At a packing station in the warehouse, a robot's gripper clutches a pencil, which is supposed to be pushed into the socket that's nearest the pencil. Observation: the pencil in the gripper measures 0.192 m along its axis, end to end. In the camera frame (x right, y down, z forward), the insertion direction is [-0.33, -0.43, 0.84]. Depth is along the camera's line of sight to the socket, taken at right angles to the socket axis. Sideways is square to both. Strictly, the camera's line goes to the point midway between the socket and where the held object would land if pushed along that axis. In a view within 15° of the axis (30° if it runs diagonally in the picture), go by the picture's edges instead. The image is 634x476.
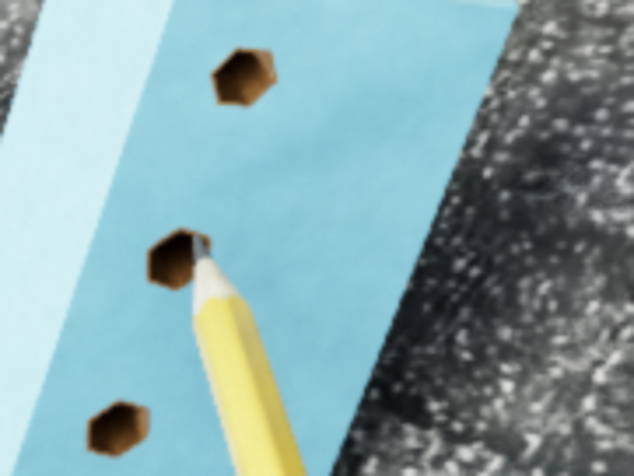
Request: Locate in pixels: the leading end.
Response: [196, 236]
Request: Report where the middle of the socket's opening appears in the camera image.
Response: [178, 259]
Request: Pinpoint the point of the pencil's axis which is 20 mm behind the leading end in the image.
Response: [231, 347]
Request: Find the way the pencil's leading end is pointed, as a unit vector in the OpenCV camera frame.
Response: [-0.18, -0.50, 0.85]
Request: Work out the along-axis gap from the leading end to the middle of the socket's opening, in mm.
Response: 7
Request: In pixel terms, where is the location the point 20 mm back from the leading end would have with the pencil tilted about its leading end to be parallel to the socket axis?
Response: [256, 335]
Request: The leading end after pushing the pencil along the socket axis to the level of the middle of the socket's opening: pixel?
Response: [178, 206]
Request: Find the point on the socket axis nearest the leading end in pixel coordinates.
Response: [196, 289]
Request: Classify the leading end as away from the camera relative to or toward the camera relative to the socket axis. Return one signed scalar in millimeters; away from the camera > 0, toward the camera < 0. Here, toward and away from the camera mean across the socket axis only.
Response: -8
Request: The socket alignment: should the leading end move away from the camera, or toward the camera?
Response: Away
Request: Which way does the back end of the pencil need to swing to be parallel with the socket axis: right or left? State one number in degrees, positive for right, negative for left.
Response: 9
